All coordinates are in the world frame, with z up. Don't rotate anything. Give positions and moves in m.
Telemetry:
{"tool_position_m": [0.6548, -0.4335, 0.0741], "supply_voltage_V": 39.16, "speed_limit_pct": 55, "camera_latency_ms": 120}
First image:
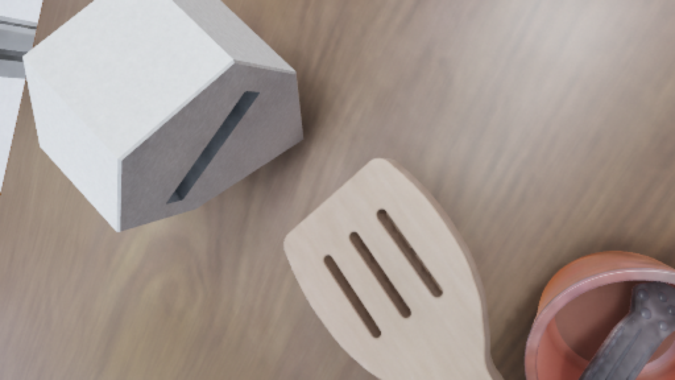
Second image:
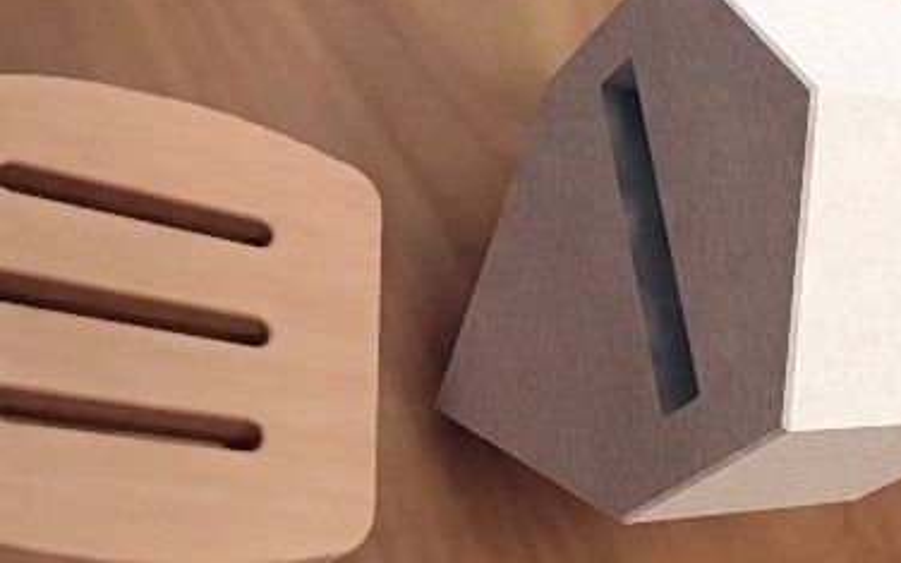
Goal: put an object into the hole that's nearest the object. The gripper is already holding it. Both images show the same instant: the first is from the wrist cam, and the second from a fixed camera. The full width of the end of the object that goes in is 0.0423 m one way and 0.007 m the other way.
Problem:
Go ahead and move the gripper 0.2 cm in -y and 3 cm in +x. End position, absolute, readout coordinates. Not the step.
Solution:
[0.6848, -0.4355, 0.0741]
